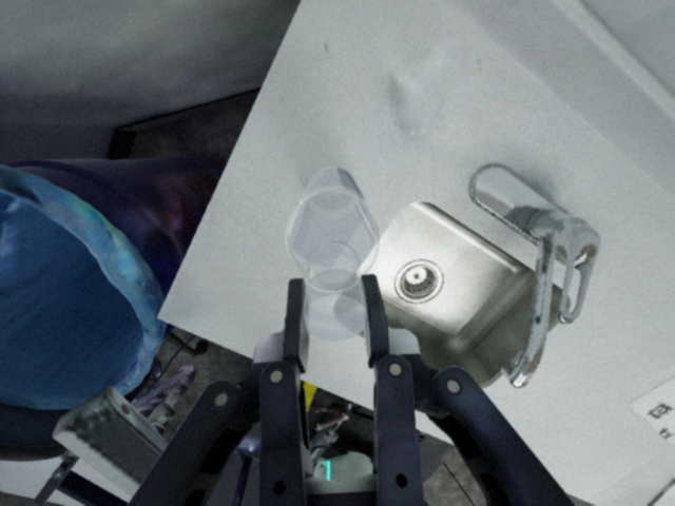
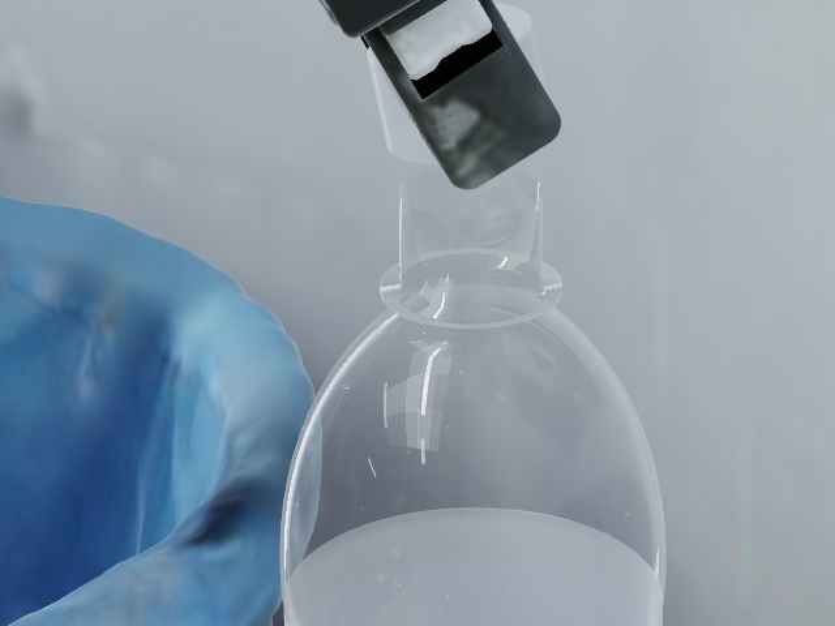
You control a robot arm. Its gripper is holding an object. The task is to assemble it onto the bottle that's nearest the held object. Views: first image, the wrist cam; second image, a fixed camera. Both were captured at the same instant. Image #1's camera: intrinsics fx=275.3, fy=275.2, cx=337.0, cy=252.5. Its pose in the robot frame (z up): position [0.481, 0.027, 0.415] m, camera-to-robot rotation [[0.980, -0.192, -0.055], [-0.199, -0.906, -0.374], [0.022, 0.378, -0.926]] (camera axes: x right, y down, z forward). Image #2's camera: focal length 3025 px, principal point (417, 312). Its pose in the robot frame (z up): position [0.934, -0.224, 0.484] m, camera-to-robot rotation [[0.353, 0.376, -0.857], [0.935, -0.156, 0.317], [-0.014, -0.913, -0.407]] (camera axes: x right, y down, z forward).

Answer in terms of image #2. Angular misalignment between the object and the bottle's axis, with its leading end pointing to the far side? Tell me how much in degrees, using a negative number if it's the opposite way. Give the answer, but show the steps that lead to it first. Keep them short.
If it were straight, the object would be seen about 69° from end-on
It's seen about 67° from end-on
Its back end leans 69 - 67 = 2° to the near side, so its leading end points to the far side
Answer: 2
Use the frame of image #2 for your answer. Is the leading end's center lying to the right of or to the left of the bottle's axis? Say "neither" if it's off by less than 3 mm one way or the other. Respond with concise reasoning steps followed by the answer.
Leading end at (468, 127), bottle at (470, 281)
Gap along the axis ≈ 29.8 mm
Pushed straight on, it lands at (470, 282)
Its miss has a component of 0.9 px left
Scale that way ≈ 5.55 px/mm
Offset = 0.9 / 5.55 = 0.2 mm
Answer: neither
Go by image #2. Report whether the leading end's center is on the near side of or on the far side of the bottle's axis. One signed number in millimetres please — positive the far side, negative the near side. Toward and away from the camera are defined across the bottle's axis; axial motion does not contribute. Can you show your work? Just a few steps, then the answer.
Image #2: leading end at (468, 127), bottle at (470, 281)
Image #1: leading end at (334, 293), bottle at (333, 266)
Let g be the gap along the axis, d the offset away from image #2's camera, and s the offset to the right in image #2
s ≈ -0.2 mm
In image #2 it looks 27.1 mm out along the axis: 0.92 g + 0.4 d = 27.1
In image #1 it looks 0.5 mm across the axis (right is positive): -0.98 d + 0.18 s = 0.5
Solving: g = 29.7 mm, d = -0.5 mm
Answer: -0.5
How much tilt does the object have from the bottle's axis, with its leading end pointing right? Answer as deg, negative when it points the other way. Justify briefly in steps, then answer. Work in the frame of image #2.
Leading end at (468, 127)
10 mm back along its center line: (458, 75)
If it were straight, that would be at (468, 73)
The difference has a component of 10.5 px left
At about 5.73 px/mm, that's 10.5 / 5.73 = 1.8 mm
Its back end leans asin(1.8 / 10) = 10° that way, so its leading end points right
Answer: 10
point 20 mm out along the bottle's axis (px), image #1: (333, 283)
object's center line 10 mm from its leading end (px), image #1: (335, 307)
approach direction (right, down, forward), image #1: [-0.02, -0.38, 0.93]
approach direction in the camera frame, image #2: [0.01, 0.91, 0.41]
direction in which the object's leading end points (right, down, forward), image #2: [0.20, 0.88, 0.44]
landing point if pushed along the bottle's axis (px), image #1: (333, 267)
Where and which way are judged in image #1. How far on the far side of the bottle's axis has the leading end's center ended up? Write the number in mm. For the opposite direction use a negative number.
0.3
